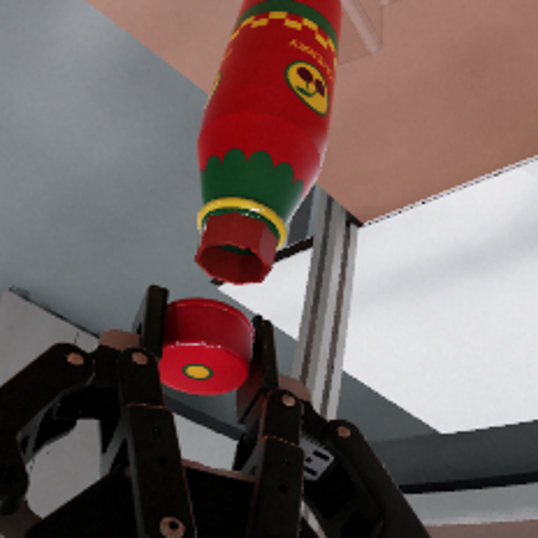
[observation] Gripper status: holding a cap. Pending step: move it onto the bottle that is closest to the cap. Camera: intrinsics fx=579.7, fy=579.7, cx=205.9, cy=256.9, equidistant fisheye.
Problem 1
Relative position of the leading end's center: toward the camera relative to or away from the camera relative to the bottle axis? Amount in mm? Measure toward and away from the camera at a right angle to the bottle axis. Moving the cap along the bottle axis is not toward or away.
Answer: 0.5 mm away
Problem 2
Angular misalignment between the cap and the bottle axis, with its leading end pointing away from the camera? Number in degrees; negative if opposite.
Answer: +10
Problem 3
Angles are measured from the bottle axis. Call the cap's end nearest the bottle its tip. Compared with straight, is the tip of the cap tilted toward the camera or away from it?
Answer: The tip is tilted 10° away from the camera.
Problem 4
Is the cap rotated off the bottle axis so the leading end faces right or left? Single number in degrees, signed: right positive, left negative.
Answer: -6
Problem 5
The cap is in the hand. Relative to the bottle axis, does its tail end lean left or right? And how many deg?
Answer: 6 degrees right
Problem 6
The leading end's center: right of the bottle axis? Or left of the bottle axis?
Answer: left
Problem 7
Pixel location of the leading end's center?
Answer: (203, 326)
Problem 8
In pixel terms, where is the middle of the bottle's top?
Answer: (232, 264)
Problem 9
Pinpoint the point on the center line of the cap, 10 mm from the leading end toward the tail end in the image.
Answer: (200, 350)
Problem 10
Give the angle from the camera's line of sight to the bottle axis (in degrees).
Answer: 59
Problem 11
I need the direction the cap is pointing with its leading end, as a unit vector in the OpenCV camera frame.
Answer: [0.11, -0.74, 0.66]
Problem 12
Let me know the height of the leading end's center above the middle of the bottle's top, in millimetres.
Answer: 27.9
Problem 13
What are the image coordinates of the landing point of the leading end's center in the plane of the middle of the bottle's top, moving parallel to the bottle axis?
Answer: (220, 262)
